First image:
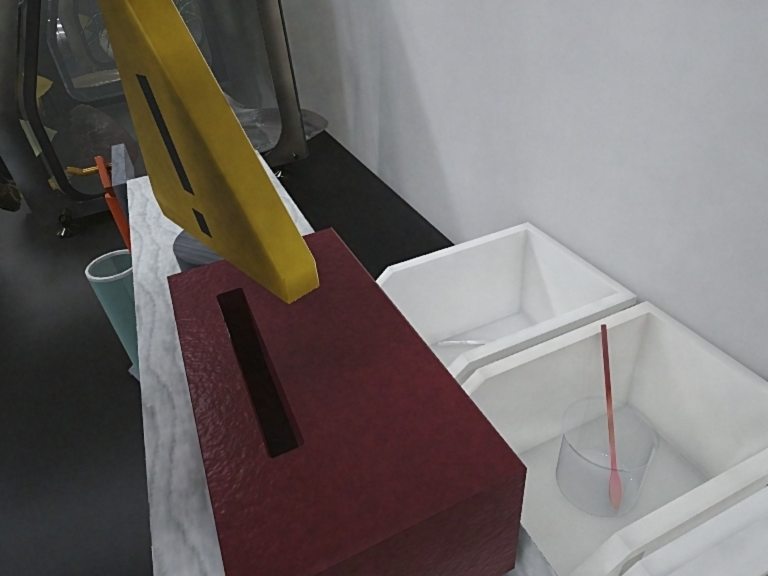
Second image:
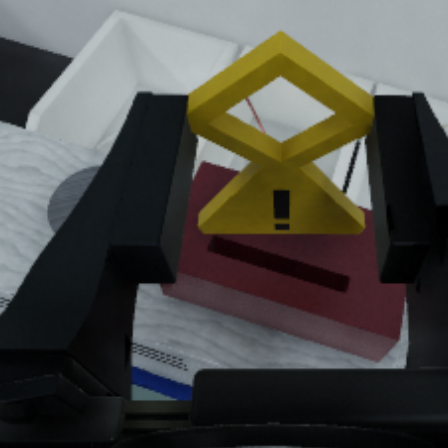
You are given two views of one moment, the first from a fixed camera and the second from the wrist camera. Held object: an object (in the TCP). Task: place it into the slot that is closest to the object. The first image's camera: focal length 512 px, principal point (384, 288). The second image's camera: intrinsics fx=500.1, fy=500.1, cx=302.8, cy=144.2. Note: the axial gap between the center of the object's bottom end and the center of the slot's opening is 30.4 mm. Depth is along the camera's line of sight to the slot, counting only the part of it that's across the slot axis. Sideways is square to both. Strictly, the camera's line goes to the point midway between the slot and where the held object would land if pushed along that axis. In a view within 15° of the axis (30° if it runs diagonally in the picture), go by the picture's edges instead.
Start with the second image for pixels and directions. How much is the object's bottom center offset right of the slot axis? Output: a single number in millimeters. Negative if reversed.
-1

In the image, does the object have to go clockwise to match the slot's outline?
Yes.

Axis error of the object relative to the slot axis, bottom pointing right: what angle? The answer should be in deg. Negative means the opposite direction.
+3

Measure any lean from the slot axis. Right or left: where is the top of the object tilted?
left

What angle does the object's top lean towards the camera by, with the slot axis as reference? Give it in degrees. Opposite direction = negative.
+3

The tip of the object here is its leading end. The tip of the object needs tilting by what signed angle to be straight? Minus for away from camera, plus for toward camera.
+3°

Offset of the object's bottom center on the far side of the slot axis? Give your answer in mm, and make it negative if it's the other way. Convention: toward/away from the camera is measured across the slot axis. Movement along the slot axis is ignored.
+3

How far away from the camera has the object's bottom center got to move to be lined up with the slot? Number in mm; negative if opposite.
-3
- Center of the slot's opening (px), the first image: (252, 356)
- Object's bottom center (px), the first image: (229, 246)
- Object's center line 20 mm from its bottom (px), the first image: (194, 156)
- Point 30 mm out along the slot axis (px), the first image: (218, 253)
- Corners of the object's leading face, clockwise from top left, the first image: (163, 216), (189, 205), (322, 287), (289, 307)
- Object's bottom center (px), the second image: (282, 226)
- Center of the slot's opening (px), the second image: (278, 263)
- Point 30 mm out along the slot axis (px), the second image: (282, 233)
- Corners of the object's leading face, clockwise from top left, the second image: (203, 217), (359, 218), (361, 234), (201, 234)
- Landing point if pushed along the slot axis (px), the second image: (277, 257)
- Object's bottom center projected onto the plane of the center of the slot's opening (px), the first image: (262, 350)
